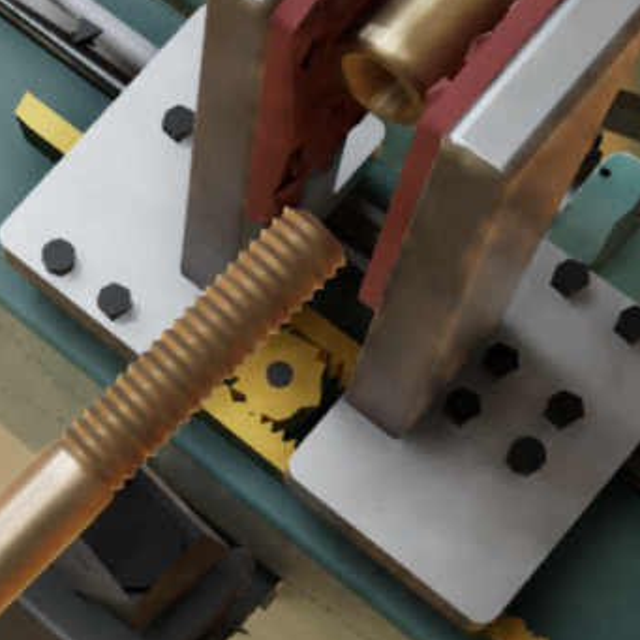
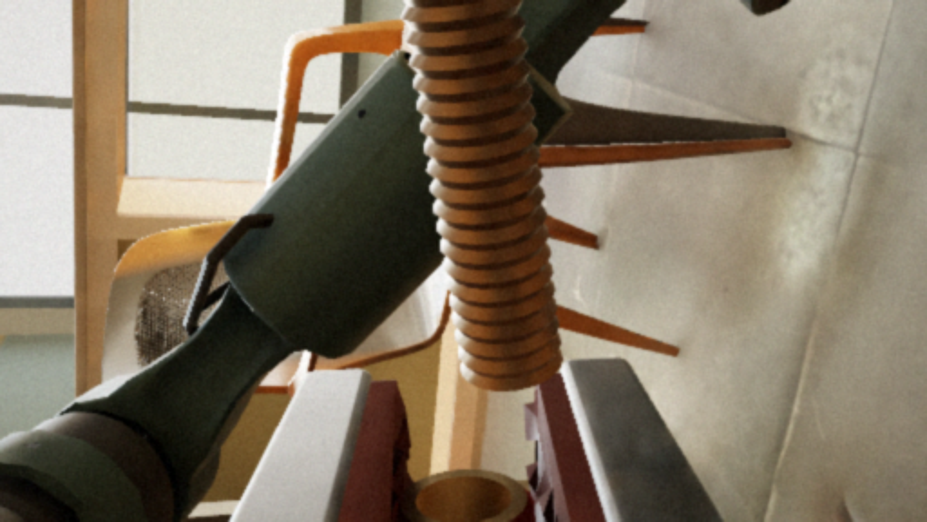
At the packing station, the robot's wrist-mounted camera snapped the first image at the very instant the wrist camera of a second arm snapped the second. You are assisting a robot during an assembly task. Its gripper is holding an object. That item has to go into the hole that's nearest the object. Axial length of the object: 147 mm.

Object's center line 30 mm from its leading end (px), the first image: (46, 505)
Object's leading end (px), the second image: (513, 372)
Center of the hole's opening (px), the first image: (377, 85)
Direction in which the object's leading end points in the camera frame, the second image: [0.14, 0.89, 0.43]
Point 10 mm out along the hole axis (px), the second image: (457, 360)

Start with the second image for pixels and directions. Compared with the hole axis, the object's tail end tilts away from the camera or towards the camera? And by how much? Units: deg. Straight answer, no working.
Towards, 12°

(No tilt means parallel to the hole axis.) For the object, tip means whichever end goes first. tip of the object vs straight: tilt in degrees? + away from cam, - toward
+12°

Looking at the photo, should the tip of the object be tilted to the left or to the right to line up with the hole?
To the left.

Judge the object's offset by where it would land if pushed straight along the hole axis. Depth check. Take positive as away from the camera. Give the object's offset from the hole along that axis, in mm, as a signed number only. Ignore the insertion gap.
-3.6

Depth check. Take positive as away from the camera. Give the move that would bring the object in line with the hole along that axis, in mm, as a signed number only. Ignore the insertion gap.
+3.6
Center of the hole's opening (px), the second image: (463, 498)
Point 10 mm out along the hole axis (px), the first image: (293, 179)
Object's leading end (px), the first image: (322, 228)
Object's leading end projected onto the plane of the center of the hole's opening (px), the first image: (407, 131)
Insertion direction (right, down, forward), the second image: [0.04, 0.97, 0.24]

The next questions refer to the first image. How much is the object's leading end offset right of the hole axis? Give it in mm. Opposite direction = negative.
4.1

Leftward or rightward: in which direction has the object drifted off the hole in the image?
Rightward

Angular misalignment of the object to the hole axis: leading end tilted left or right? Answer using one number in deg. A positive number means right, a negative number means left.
4
